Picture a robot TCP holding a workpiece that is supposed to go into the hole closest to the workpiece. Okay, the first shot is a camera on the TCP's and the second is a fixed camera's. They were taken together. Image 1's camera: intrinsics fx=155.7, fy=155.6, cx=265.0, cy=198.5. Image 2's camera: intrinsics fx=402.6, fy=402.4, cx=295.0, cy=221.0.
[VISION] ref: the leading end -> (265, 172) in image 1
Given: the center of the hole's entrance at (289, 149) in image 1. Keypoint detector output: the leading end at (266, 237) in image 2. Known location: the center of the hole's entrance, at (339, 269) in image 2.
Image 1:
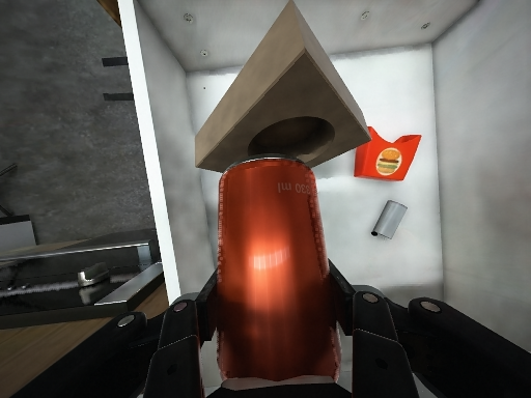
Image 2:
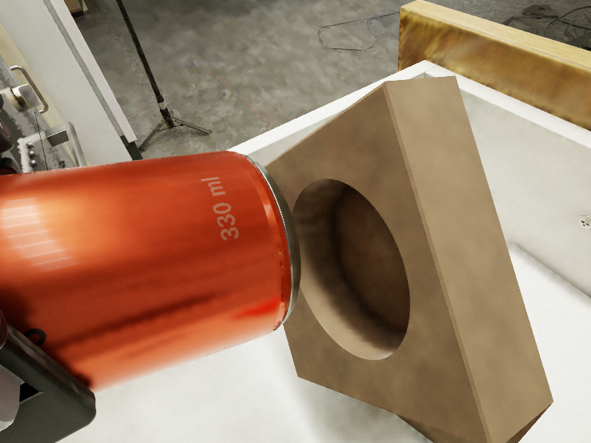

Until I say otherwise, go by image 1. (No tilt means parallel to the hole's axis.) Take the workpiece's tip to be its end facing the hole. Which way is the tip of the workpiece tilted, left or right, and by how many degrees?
Right, 4 degrees
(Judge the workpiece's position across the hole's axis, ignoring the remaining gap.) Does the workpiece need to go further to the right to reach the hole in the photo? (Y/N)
Y
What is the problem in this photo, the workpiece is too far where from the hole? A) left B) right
A
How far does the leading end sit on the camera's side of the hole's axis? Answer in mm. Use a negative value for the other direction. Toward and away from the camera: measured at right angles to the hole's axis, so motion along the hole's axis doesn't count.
7.3
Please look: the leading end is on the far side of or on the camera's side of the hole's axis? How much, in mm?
7.3 mm to the camera's side
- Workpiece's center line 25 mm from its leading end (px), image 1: (268, 205)
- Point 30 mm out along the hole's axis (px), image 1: (296, 184)
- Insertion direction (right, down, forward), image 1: [-0.13, -0.96, 0.25]
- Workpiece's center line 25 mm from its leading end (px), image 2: (198, 253)
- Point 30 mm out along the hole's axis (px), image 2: (265, 296)
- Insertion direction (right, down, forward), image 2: [0.84, -0.23, 0.49]
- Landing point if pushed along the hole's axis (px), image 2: (308, 225)
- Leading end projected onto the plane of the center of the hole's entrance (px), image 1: (262, 149)
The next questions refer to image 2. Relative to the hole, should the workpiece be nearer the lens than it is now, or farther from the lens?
Nearer
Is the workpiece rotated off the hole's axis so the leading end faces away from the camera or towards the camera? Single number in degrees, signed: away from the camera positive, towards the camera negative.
-2
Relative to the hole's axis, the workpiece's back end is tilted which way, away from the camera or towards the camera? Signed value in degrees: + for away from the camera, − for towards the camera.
2
